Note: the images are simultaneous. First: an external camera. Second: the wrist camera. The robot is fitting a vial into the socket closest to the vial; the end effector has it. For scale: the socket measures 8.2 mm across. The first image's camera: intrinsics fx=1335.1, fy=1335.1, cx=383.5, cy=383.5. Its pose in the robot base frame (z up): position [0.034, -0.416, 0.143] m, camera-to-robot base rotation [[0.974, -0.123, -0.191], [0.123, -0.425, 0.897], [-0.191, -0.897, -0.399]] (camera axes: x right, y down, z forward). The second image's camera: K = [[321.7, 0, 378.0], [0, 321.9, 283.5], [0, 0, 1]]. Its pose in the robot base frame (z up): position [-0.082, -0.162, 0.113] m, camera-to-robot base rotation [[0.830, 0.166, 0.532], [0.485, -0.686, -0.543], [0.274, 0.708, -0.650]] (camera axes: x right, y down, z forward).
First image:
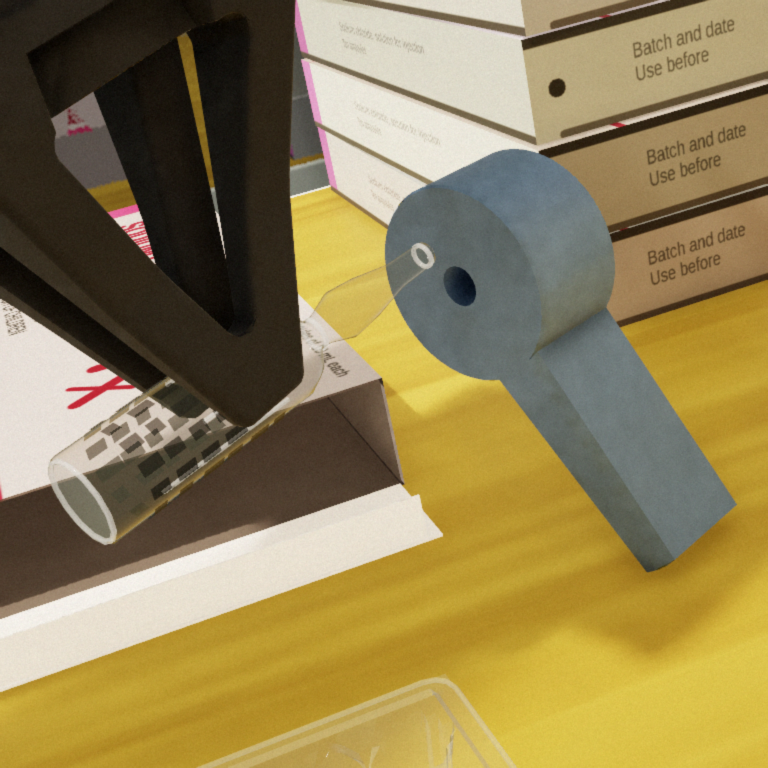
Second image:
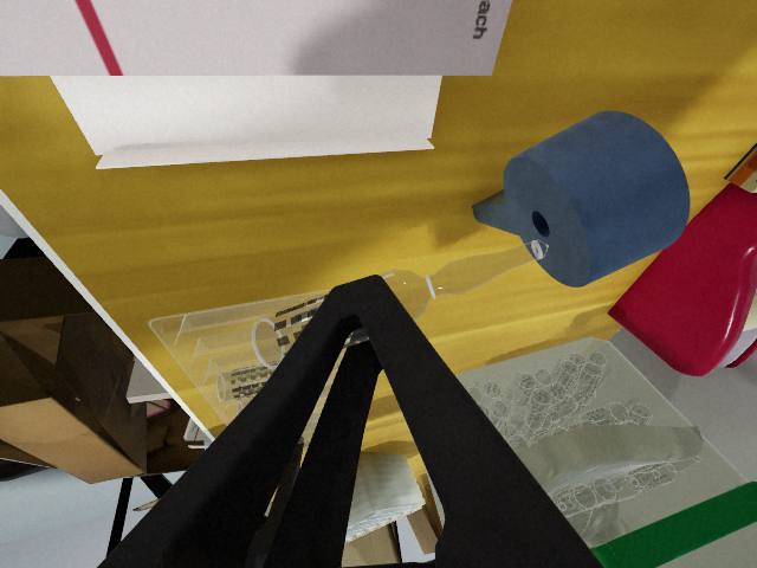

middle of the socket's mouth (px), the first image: (459, 286)
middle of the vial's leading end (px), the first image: (432, 248)
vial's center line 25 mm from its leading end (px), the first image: (341, 314)
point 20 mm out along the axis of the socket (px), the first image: (388, 326)
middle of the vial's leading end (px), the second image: (548, 245)
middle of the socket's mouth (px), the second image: (540, 224)
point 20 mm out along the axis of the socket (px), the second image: (474, 256)
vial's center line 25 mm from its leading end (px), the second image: (455, 278)
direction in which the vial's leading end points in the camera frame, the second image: [0.93, -0.33, -0.18]
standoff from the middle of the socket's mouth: 3.4 mm
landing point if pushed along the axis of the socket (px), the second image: (561, 239)
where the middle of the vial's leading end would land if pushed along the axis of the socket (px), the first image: (444, 242)
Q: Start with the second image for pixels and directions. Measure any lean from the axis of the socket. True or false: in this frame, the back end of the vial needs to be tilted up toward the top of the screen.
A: False
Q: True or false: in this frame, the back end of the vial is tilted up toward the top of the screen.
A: True
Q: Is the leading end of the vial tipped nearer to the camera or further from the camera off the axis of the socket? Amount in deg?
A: 3° nearer
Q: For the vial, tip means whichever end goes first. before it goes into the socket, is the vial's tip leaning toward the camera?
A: yes
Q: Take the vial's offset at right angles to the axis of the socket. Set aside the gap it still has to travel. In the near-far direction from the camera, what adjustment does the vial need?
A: Move it farther from the camera.
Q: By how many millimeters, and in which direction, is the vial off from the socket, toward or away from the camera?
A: 6.6 mm toward the camera
